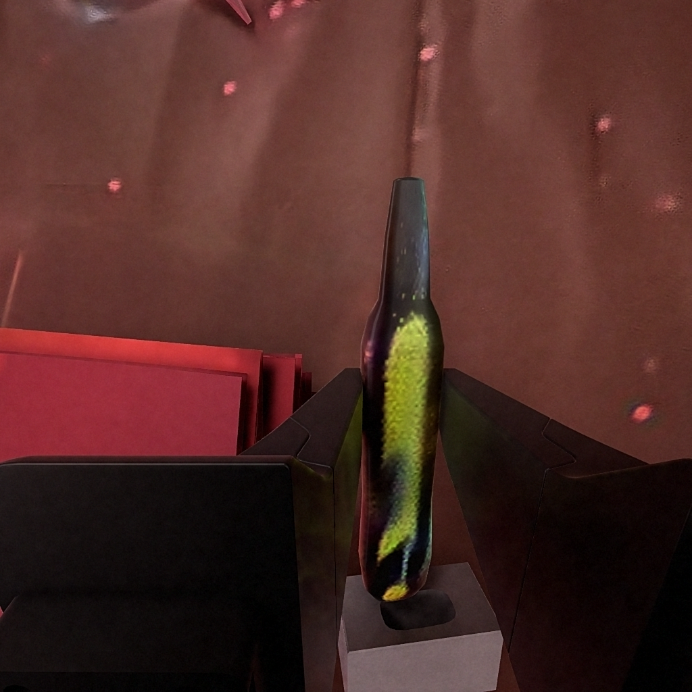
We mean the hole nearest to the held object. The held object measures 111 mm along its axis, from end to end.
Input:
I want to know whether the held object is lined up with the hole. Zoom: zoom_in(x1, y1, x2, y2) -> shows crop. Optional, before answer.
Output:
zoom_in(200, 330, 560, 690)
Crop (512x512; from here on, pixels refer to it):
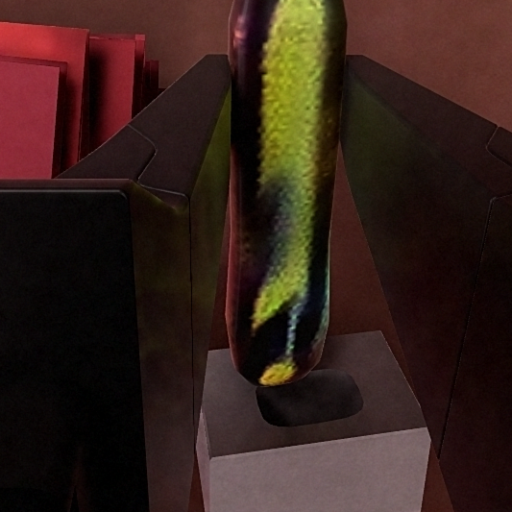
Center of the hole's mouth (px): [309, 396]
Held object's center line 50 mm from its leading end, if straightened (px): [283, 155]
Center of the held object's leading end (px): [274, 376]
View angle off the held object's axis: 41°
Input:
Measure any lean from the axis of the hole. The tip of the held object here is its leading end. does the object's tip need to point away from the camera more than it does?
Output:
no
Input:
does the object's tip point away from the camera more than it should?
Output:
yes
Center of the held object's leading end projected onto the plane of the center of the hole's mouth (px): [273, 390]
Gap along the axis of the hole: 4 mm
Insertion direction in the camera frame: [0.00, 0.95, 0.32]
